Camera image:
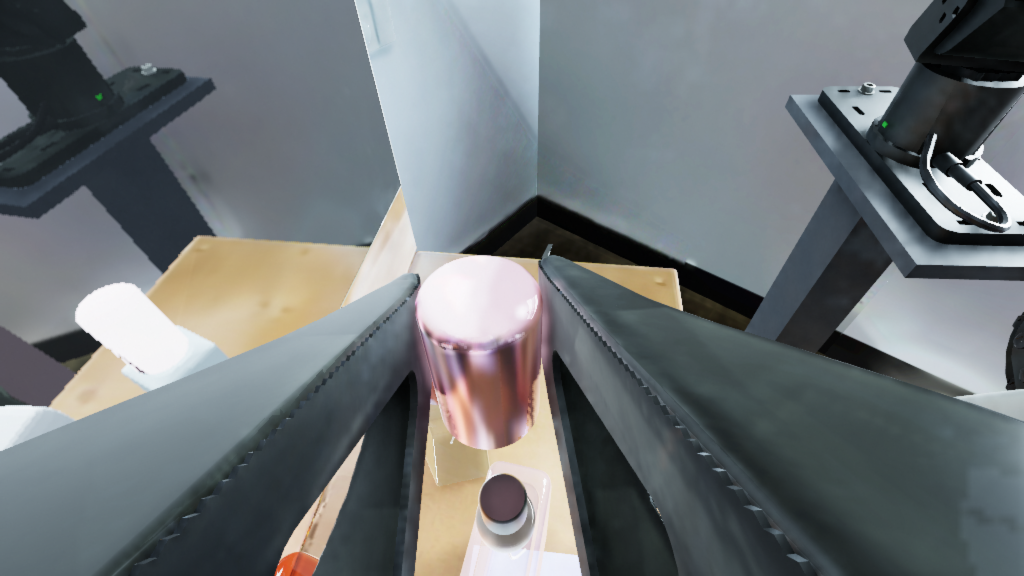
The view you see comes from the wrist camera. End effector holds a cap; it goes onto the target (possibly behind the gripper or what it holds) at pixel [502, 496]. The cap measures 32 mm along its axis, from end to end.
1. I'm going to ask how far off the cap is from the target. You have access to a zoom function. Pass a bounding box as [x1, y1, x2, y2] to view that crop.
[330, 210, 670, 550]
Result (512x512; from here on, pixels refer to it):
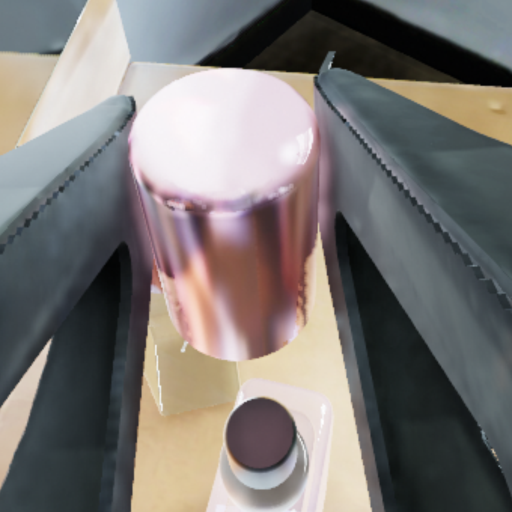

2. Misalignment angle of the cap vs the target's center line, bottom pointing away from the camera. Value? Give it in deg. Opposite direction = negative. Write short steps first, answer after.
If it were straight, the cap would be seen about 28° from end-on
It's seen about 31° from end-on
Its top leans 31 - 28 = 3° further from the camera, so its bottom points nearer to the camera
So: -3

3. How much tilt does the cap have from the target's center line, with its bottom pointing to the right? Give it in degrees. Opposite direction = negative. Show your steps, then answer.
Bottom at (241, 291)
30 mm back along its center line: (223, 127)
If it were straight, that would be at (222, 141)
The difference has a component of 2.9 px to the right
At about 10.37 px/mm, that's 2.9 / 10.37 = 0.3 mm
Its top leans asin(0.3 / 30) = 1° that way, so its bottom points to the left
So: -1

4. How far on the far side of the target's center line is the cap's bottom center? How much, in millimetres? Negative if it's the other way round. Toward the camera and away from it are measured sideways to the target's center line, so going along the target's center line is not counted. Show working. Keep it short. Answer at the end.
Bottom at (241, 291), target at (260, 431)
Gap along the axis ≈ 32.0 mm
Pushed straight on, it lands at (253, 385)
Its miss has a component of 47.0 px further from the camera
Scale that way ≈ 6.41 px/mm
Offset = 47.0 / 6.41 = 7.3 mm
So: 7.3
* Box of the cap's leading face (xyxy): [167, 231, 315, 362]
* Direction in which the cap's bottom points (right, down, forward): [0.03, 0.71, 0.70]
